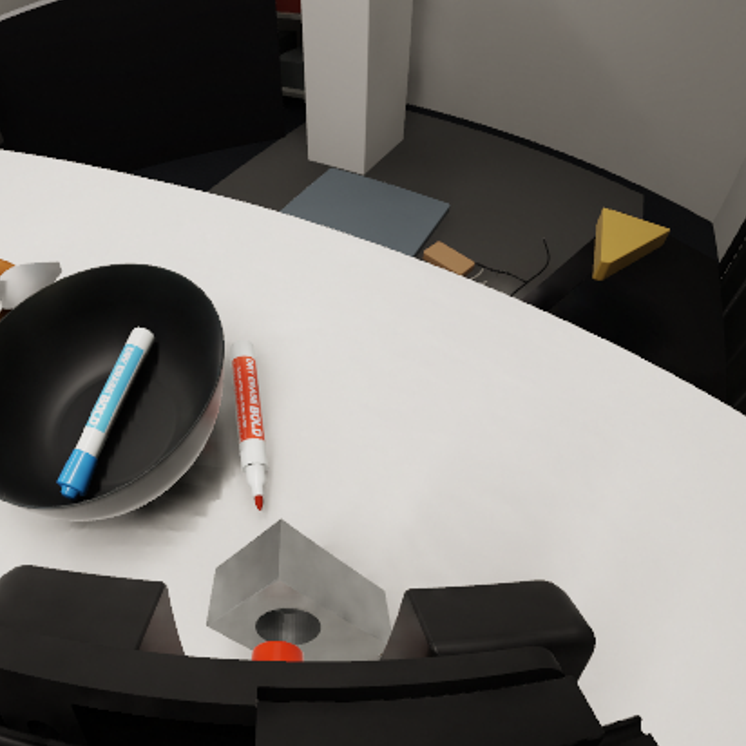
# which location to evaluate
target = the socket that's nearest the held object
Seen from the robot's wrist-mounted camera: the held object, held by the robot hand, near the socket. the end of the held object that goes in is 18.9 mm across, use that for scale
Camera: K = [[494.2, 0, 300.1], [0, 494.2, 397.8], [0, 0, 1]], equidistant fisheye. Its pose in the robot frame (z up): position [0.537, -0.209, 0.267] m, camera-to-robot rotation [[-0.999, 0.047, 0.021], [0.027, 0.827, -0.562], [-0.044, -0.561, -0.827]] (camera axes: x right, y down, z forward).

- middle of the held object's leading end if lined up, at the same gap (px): (287, 676)

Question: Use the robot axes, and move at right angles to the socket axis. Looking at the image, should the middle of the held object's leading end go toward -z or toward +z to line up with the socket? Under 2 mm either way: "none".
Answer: -z
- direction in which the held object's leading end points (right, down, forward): [0.00, -0.46, 0.89]

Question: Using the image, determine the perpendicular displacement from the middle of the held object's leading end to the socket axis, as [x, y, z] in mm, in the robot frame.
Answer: [-2.1, 7.1, -13.0]
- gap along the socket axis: 21.9 mm

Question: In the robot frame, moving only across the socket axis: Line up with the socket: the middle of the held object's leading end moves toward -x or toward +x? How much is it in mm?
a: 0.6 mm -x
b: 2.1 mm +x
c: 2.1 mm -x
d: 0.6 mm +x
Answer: c
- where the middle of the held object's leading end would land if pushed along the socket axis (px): (279, 604)
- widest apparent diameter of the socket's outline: 66 px
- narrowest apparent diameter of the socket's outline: 38 px
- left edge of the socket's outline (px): (255, 626)
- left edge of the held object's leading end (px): (251, 653)
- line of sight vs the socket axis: 54°
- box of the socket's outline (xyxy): [255, 608, 321, 645]
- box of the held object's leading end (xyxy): [251, 640, 303, 667]

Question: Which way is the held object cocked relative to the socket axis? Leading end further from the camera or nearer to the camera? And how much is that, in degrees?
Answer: 0°

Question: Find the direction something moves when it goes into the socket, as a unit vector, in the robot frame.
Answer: [0.00, -0.88, -0.48]

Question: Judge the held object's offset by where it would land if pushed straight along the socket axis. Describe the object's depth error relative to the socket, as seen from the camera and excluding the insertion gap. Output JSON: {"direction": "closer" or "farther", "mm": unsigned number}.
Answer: {"direction": "closer", "mm": 14.6}

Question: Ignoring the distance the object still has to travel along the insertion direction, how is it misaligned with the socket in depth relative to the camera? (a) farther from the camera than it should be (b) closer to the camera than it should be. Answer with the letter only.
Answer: b
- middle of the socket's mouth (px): (288, 628)

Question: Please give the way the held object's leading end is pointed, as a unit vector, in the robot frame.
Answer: [0.00, -0.88, -0.48]
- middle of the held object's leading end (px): (277, 654)
